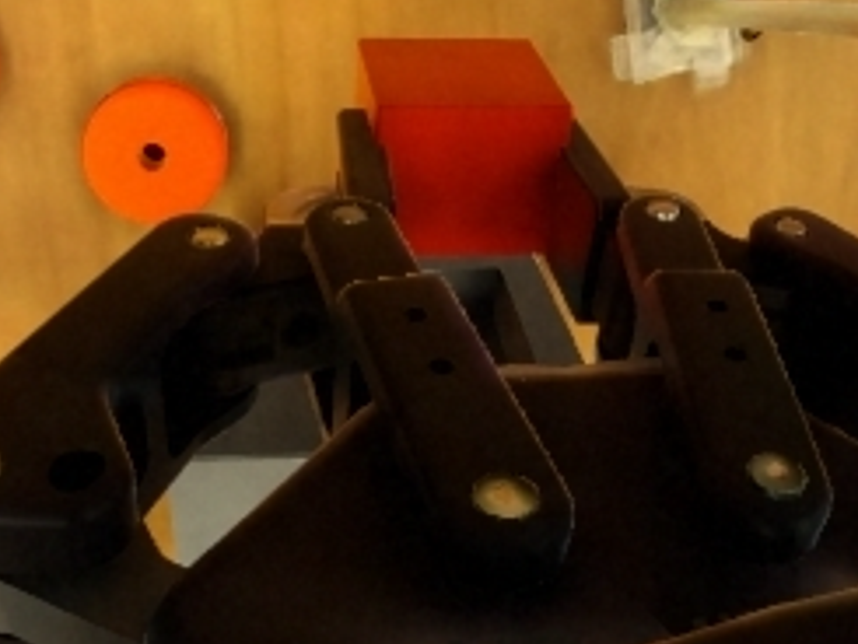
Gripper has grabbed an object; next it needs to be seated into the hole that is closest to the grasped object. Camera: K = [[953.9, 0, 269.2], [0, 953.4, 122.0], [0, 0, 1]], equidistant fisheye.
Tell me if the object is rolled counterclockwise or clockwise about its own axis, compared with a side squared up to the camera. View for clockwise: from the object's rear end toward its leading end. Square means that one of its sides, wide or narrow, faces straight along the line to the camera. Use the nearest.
Counterclockwise

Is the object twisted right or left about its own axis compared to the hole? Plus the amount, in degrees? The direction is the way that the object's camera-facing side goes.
2 degrees left

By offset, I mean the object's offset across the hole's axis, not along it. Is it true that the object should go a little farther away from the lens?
Yes

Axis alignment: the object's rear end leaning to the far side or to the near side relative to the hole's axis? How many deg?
0 degrees
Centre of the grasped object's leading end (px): (448, 210)
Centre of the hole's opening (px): (437, 317)
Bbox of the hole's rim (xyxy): [344, 267, 540, 375]
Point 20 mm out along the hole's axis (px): (445, 237)

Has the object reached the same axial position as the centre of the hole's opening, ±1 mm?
No
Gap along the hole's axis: 32.3 mm
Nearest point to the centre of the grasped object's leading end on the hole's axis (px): (450, 183)
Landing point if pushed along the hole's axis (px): (434, 346)
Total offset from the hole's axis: 10.3 mm
